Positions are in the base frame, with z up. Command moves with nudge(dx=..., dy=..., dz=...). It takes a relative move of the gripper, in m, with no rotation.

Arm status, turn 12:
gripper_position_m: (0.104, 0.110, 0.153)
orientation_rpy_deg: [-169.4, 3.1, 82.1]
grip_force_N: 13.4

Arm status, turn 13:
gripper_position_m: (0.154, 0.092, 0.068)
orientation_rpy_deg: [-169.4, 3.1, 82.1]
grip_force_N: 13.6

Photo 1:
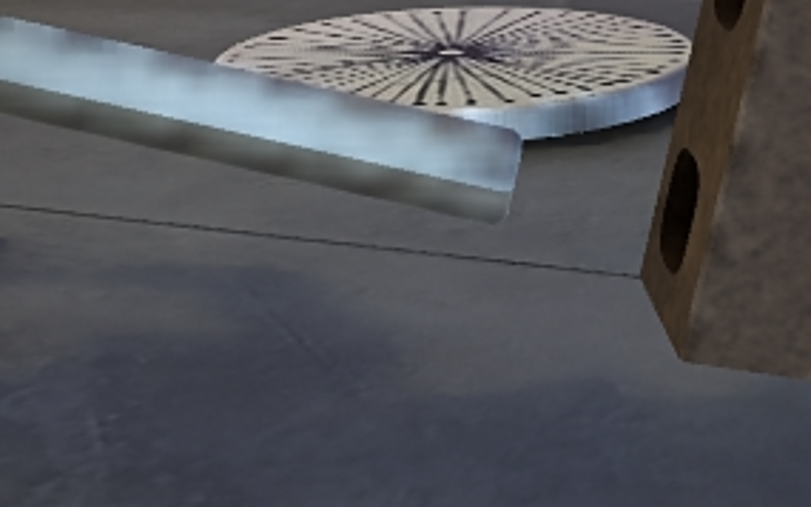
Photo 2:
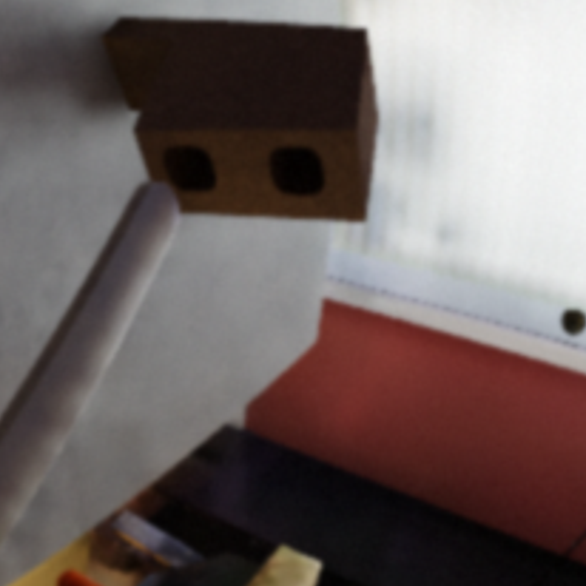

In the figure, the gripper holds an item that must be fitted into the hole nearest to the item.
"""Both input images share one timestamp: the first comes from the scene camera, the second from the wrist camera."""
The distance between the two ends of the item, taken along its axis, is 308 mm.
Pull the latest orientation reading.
[-169.4, 3.1, 82.1]
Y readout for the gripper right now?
0.092 m
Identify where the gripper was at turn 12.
(0.104, 0.110, 0.153)
